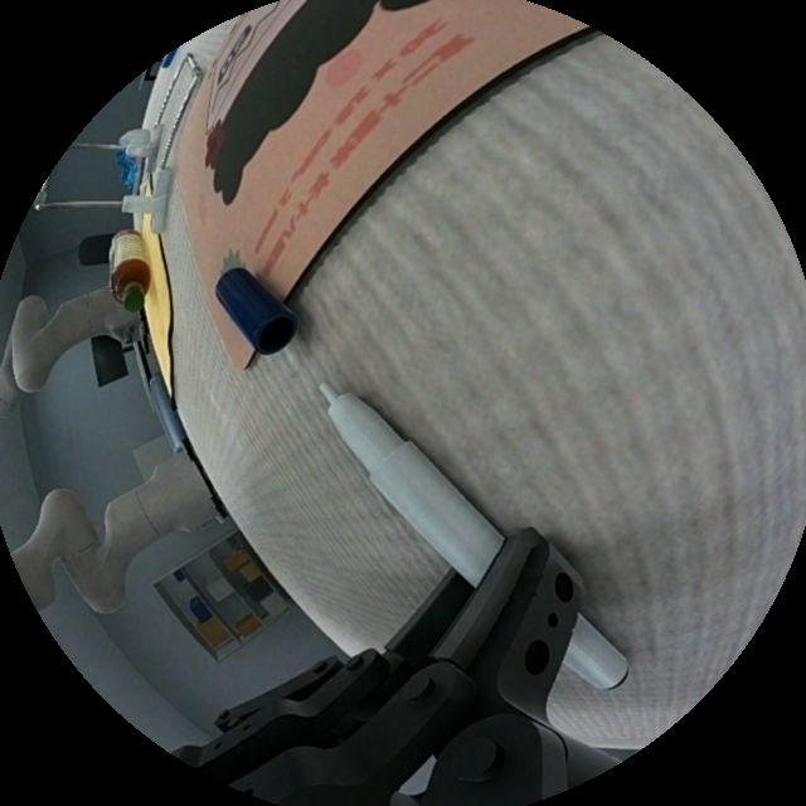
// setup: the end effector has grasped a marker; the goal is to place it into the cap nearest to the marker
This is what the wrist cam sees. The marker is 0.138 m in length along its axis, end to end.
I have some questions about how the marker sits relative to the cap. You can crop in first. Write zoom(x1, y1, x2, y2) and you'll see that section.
zoom(220, 300, 410, 490)
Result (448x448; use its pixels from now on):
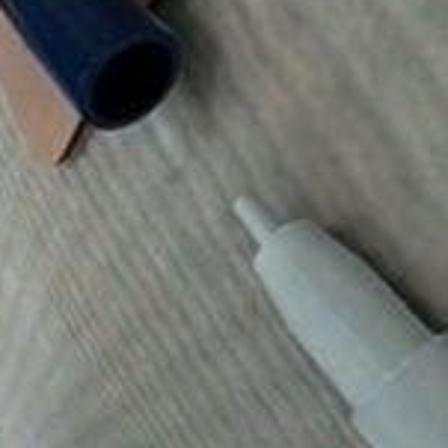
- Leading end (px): [244, 200]
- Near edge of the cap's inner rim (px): [111, 58]
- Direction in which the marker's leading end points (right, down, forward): [-0.67, -0.71, 0.21]
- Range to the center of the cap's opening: 8.4 cm
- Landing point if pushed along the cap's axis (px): [151, 101]
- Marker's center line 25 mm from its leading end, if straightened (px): [399, 357]
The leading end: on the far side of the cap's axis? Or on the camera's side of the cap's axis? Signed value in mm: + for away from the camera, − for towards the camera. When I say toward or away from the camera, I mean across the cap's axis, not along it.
6
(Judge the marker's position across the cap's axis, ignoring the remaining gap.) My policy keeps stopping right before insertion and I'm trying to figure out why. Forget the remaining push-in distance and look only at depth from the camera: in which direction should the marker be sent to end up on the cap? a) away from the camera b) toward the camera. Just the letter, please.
b
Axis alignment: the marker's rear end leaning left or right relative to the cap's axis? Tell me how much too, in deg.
Left, 3 deg
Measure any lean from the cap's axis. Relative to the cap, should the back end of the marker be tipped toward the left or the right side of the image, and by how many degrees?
Toward the right side, 3 degrees
